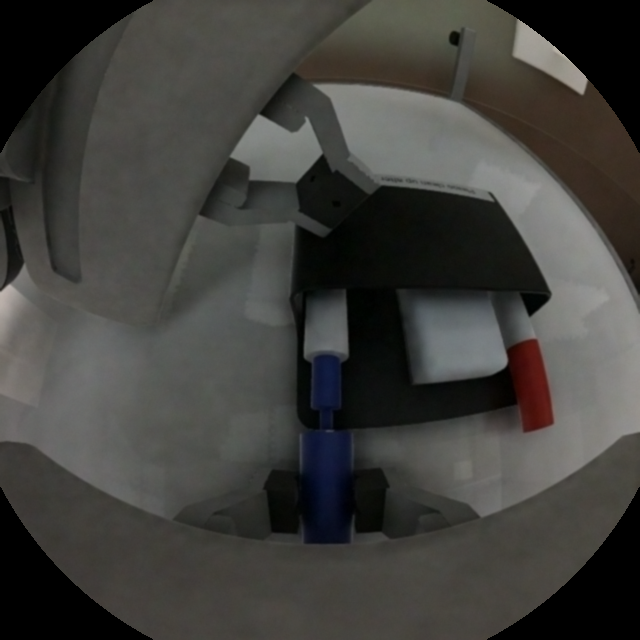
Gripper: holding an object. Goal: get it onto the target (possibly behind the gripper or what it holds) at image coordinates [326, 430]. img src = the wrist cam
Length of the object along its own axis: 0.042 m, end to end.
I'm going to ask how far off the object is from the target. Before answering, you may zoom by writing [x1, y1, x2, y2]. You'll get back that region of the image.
[260, 390, 380, 510]
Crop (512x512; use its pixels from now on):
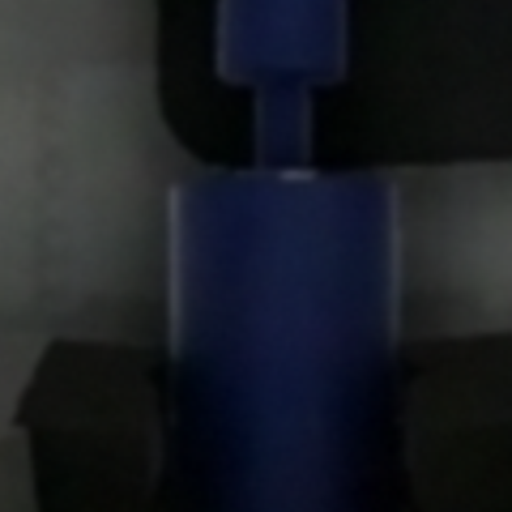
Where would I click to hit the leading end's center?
[283, 190]
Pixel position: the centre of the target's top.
[281, 172]
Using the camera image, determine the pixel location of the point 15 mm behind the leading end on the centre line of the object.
[285, 362]
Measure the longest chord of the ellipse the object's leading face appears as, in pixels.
225
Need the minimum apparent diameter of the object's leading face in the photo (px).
24
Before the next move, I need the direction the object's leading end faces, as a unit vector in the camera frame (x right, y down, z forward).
[0.00, -0.84, 0.54]
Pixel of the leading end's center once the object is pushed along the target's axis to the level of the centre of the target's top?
[283, 172]
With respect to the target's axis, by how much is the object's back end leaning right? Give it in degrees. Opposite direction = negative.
0
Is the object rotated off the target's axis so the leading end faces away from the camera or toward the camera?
away
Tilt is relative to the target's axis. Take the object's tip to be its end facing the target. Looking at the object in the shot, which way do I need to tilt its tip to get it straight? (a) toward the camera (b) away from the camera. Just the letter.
a
